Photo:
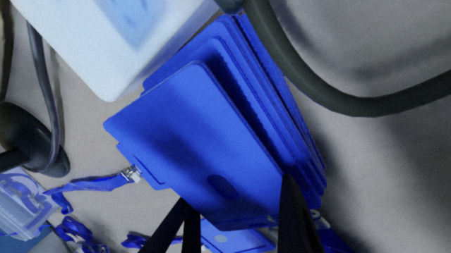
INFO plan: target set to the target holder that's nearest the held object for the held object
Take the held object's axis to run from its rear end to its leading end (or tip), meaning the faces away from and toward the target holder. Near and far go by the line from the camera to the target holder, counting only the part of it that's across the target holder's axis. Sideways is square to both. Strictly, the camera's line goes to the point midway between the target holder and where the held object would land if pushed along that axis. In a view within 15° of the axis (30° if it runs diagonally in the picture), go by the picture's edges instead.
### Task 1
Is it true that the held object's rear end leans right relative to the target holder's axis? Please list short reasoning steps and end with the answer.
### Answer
Leading end at [214, 170]
10 mm back along its center line: [209, 185]
If it were straight, that would be at [206, 183]
The difference has a component of 3.7 px right
At about 1.92 px/mm, that's 3.7 / 1.92 = 1.9 mm
Its rear end leans asin(1.9 / 10) = 11° that way, so its leading end points left
=> Yes

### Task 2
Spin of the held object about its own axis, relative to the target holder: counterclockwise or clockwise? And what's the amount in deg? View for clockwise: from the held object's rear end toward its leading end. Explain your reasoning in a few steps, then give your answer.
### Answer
Across its leading end, its midline runs from [143, 93] to [262, 222]
Matched to the target holder, that would run from [140, 96] to [266, 221]
So it's rolled about 3° clockwise
=> 3° clockwise

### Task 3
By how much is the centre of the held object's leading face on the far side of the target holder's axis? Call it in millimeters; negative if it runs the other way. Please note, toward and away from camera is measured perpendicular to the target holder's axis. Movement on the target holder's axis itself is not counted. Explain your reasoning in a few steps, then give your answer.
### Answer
Leading end at [214, 170], target holder at [226, 150]
Gap along the axis ≈ 14.0 mm
Pushed straight on, it lands at [224, 154]
Its miss has a component of 4.3 px away from the camera
Scale that way ≈ 1.12 px/mm
Offset = 4.3 / 1.12 = 3.8 mm
=> 3.8

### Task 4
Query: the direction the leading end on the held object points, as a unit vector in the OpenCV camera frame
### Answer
[0.22, -0.61, 0.76]

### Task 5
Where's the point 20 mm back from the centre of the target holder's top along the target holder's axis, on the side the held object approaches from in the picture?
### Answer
[211, 173]
